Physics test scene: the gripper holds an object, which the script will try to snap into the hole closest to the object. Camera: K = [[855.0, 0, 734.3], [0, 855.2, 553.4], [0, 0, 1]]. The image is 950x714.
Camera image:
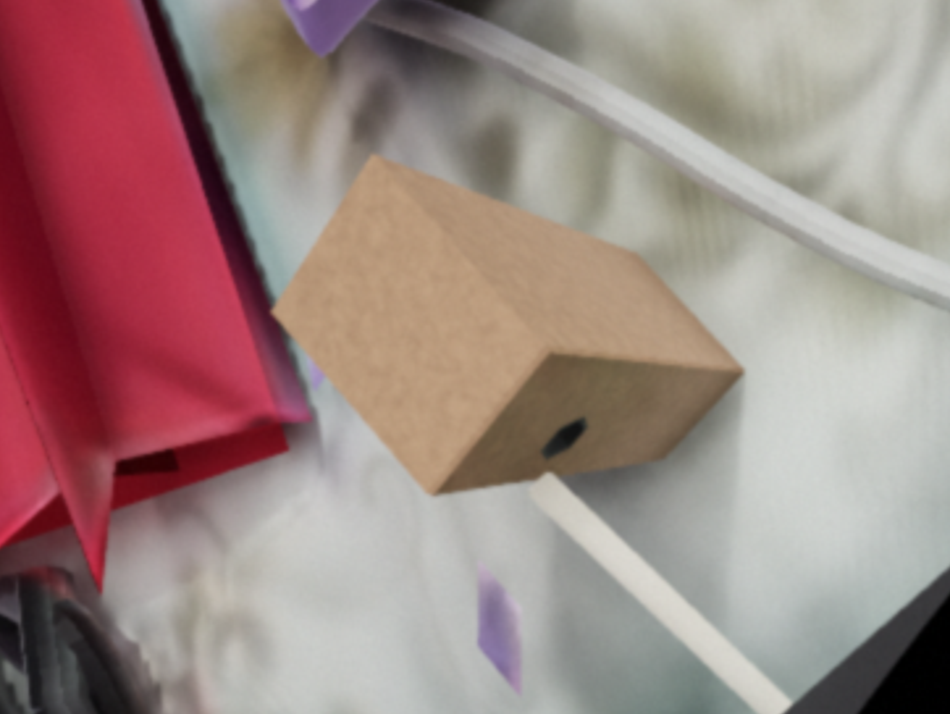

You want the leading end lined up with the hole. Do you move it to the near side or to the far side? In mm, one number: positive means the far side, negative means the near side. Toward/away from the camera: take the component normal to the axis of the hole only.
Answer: -1
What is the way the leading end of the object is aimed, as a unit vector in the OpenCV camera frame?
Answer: [-0.72, -0.69, -0.08]
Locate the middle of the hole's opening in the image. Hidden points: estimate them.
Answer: (565, 438)
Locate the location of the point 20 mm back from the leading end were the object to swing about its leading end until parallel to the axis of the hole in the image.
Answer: (650, 610)
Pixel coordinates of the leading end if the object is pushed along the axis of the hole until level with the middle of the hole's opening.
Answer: (528, 471)
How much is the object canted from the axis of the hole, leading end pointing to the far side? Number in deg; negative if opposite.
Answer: -10
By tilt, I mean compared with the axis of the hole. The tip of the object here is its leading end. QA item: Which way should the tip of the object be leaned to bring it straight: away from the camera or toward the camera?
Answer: The tip should be leaned 10° away from the camera.
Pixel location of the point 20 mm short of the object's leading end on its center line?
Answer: (661, 600)
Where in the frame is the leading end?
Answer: (537, 482)
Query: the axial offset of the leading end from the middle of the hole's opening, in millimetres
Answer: 2
